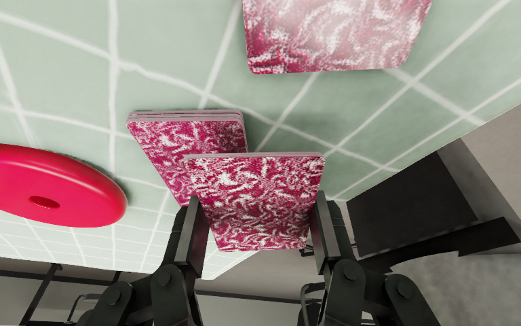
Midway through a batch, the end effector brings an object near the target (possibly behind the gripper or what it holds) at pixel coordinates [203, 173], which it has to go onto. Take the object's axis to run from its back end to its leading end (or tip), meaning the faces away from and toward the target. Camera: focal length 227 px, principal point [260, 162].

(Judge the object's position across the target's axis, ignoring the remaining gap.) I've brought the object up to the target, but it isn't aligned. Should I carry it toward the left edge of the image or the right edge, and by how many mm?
The left edge, 34 mm
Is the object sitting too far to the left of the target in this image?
No
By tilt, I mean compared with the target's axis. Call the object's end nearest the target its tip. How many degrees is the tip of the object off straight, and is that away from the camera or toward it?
6°, away from the camera
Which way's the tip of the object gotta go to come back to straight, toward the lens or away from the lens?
Toward
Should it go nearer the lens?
No
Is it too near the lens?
Yes
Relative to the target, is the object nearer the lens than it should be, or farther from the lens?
Nearer
